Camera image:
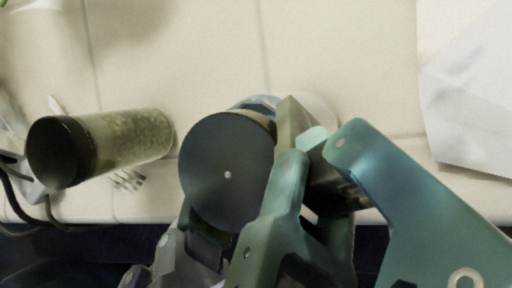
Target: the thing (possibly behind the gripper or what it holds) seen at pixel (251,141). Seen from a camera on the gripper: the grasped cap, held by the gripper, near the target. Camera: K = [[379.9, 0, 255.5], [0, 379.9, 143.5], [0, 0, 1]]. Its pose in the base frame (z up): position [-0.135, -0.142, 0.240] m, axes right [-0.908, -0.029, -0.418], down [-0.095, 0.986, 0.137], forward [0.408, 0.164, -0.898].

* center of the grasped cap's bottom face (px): [243, 167]
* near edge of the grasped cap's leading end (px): [295, 149]
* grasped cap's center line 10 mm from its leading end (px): [231, 173]
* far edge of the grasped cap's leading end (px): [199, 182]
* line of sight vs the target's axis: 27°
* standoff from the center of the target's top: 28.6 mm
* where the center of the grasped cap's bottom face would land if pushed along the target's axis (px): [272, 154]
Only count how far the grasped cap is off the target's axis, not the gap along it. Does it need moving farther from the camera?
Yes.
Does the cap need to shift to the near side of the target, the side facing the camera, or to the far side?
far
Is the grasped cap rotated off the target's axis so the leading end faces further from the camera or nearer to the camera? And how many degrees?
nearer, 1°
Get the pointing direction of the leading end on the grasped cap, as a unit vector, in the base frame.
[0.00, -0.04, -1.00]
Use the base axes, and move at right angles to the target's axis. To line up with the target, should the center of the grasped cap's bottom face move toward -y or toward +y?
-y
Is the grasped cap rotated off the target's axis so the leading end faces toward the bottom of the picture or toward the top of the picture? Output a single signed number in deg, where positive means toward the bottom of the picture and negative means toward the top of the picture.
-2
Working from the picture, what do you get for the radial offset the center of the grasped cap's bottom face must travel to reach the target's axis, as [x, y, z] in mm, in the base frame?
[10.3, -5.2, 0.0]
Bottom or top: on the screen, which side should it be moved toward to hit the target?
top
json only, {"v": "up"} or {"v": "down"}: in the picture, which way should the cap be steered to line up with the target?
{"v": "up"}
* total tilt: 2°
